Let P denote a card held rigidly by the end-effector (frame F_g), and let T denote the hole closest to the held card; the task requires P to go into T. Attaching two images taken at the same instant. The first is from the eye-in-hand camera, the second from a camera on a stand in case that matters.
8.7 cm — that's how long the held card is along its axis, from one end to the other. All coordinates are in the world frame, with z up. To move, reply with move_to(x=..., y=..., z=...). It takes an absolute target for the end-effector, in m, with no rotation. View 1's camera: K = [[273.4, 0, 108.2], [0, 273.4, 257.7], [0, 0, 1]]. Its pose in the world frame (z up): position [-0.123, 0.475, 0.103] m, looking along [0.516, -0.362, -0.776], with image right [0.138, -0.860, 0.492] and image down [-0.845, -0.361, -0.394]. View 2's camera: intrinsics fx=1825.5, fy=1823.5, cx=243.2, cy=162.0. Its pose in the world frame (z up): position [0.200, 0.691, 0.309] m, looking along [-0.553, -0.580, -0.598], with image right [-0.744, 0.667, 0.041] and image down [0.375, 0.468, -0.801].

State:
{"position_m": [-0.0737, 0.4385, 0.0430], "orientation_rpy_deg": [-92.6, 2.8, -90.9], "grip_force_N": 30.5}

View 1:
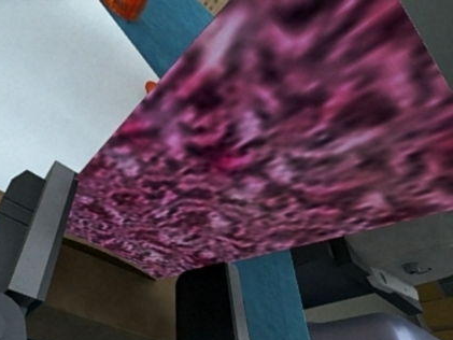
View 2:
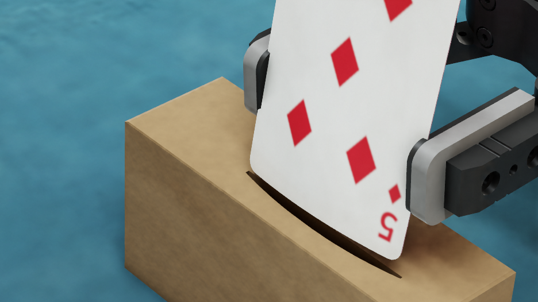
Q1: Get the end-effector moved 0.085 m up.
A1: move_to(x=-0.0737, y=0.4385, z=0.1280)
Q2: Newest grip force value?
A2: 30.5 N
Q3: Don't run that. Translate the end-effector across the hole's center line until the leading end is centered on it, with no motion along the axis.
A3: move_to(x=-0.0738, y=0.4387, z=0.0430)
